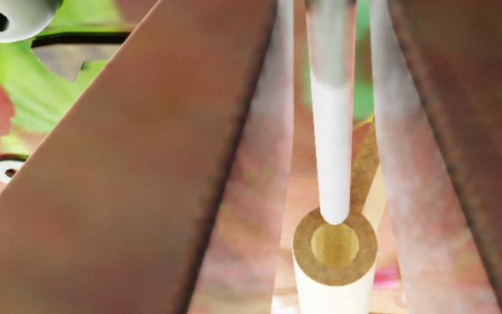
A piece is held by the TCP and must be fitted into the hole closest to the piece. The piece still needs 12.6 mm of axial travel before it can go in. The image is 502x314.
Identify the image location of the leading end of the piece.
[334, 216]
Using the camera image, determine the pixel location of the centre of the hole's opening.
[334, 244]
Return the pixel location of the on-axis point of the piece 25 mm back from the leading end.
[333, 159]
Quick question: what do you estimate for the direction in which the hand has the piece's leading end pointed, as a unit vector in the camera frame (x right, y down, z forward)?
[0.05, 0.49, 0.87]
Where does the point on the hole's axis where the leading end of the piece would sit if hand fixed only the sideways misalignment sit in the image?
[335, 217]
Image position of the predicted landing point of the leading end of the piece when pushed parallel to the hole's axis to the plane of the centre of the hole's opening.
[334, 243]
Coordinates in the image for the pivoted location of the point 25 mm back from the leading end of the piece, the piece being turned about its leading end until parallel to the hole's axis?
[335, 146]
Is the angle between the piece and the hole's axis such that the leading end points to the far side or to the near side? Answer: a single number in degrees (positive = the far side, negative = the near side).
4
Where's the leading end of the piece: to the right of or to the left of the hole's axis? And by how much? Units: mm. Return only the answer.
0.0 mm
